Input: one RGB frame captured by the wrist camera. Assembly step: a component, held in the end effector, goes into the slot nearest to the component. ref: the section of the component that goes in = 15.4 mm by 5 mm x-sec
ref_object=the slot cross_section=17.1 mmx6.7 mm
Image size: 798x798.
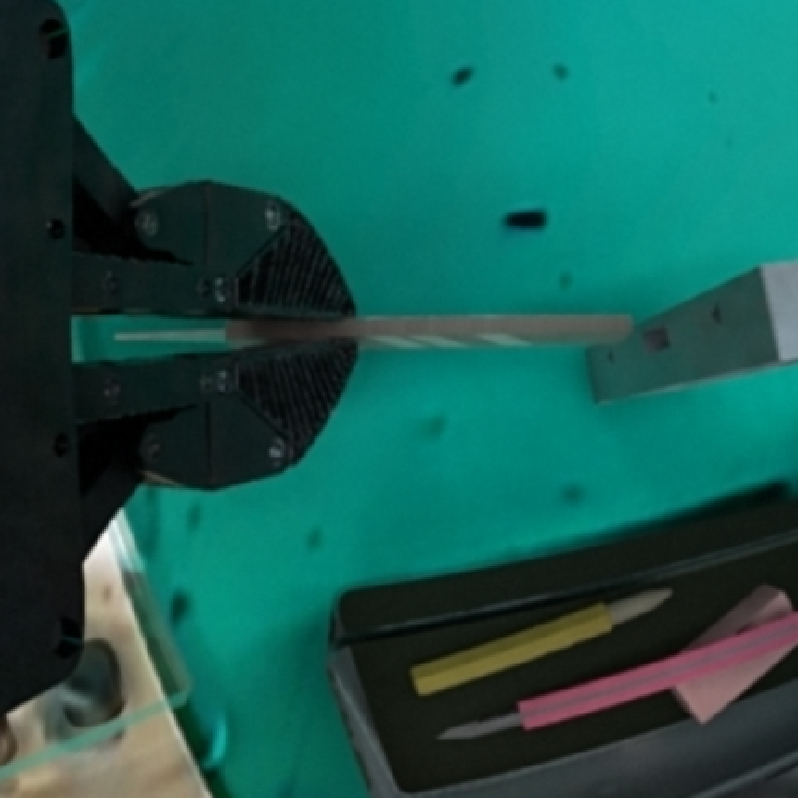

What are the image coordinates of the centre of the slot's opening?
(655, 339)
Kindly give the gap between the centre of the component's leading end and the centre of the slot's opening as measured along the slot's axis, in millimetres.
5 mm
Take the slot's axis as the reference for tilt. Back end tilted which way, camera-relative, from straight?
Away from the camera.
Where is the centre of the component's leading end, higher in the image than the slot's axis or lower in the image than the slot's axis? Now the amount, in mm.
Higher, 4 mm
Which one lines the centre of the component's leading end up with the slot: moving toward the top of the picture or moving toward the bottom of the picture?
Down
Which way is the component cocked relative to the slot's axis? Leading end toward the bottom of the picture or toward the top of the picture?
Down
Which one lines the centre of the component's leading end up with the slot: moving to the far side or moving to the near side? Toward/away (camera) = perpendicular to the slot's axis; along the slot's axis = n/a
Near side
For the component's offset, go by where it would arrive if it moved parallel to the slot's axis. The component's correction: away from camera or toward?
Toward the camera.
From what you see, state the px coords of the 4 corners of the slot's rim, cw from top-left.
(641, 332), (665, 322), (670, 346), (645, 355)
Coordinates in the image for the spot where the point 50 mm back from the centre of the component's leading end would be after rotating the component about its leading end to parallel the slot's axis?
(450, 355)
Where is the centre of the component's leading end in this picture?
(625, 329)
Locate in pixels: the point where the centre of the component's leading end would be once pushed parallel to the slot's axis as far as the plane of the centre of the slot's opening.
(642, 327)
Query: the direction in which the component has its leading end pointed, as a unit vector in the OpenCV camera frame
[0.98, -0.02, 0.17]
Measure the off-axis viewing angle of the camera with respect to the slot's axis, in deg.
66°
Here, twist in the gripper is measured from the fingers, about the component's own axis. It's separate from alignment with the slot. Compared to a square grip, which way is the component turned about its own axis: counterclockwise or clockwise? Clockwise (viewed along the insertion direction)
Counterclockwise
